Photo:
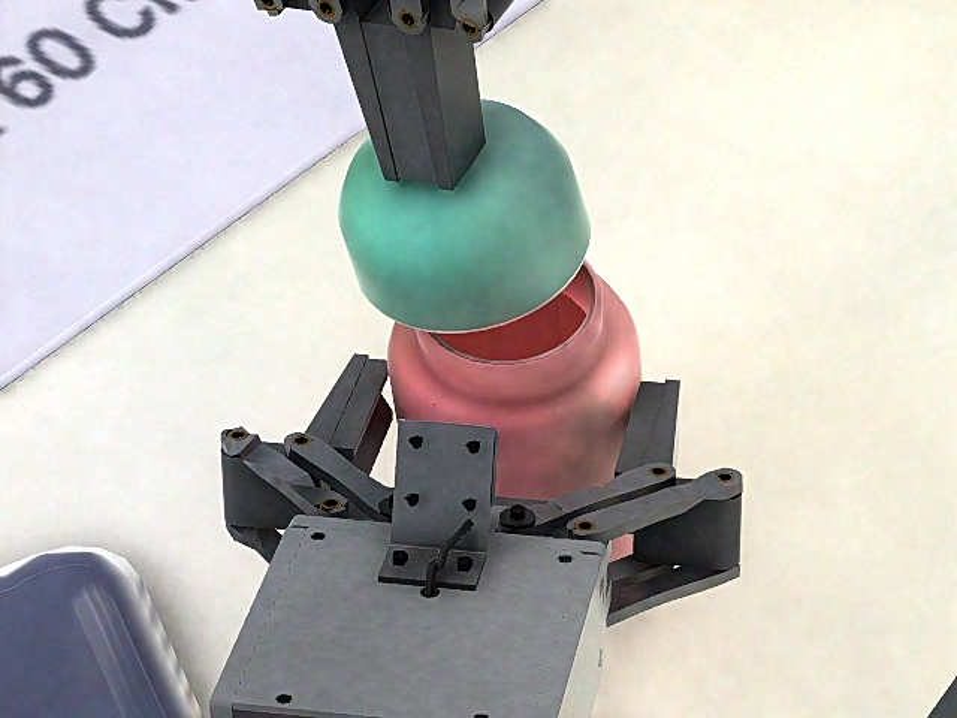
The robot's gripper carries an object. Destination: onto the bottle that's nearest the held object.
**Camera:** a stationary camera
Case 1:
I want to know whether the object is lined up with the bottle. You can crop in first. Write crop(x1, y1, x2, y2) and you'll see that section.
crop(230, 0, 680, 450)
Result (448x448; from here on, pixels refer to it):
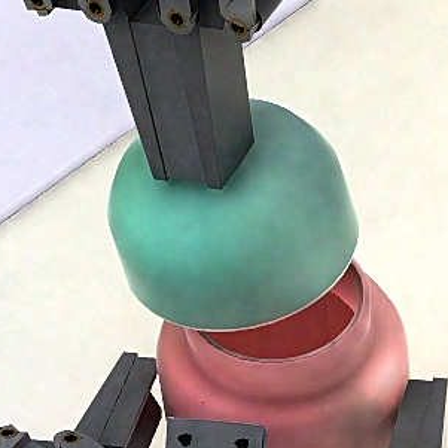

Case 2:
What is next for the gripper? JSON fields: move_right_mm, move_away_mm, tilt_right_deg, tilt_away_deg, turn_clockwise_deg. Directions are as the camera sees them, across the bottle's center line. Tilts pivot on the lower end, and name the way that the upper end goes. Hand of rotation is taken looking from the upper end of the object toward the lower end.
{"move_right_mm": 8.1, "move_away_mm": -14.7, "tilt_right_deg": 8, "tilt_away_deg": -5, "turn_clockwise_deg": 0}

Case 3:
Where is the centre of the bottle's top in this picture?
(274, 295)

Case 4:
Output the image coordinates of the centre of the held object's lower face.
(242, 248)

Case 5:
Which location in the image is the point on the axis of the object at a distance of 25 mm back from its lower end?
(222, 190)

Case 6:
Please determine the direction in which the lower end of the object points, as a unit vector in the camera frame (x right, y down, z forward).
[0.23, 0.67, 0.70]

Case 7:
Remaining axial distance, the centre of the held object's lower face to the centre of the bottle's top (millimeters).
6.2 mm

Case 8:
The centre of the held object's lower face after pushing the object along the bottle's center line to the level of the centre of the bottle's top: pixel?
(243, 262)

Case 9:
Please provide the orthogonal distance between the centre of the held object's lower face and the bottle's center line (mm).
16.8 mm
